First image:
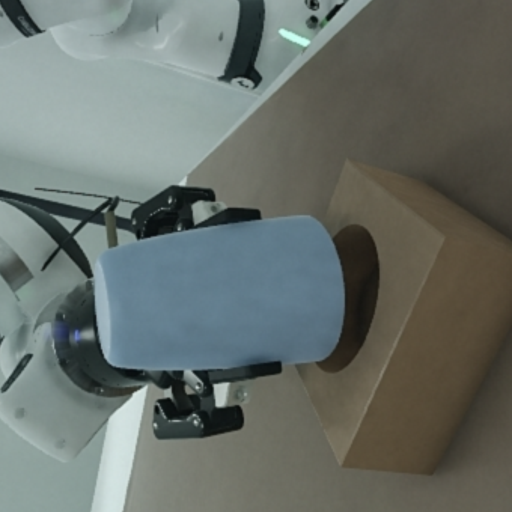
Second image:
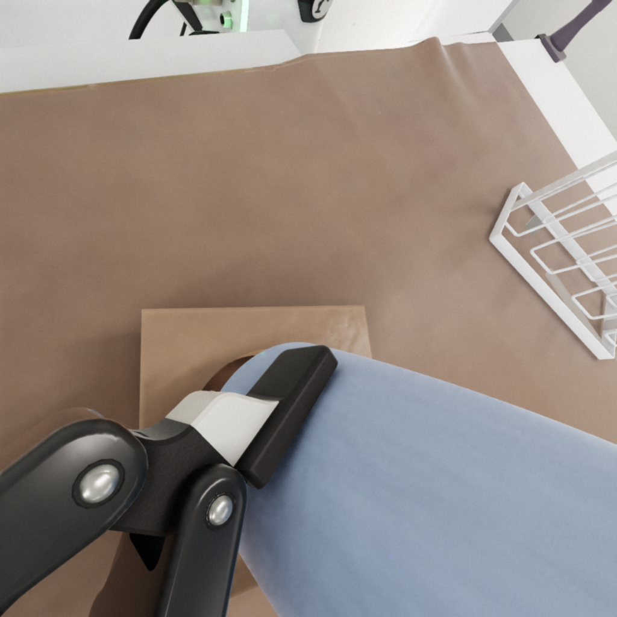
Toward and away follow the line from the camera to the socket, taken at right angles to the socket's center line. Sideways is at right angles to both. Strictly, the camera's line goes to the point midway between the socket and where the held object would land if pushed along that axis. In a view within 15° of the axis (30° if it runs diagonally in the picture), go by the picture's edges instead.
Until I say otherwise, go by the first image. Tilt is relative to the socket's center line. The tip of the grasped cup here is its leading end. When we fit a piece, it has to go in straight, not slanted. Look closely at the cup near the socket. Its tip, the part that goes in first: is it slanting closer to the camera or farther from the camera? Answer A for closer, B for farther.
B
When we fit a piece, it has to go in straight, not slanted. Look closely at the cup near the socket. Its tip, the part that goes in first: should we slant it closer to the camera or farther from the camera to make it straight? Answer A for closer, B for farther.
A
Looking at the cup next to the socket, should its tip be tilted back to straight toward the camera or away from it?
Its tip should be tilted back toward the camera.
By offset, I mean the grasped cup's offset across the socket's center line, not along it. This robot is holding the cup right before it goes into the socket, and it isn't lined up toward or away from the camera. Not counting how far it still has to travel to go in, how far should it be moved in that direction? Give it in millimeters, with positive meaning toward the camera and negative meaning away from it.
-3.8 mm
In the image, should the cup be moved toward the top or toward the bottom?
Bottom
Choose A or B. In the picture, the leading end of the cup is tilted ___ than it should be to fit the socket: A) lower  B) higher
B
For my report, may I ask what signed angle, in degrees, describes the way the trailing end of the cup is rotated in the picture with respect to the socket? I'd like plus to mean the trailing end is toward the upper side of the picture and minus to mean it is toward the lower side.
-16°
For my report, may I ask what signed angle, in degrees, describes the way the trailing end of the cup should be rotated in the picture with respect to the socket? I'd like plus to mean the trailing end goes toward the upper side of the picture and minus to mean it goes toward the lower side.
+16°
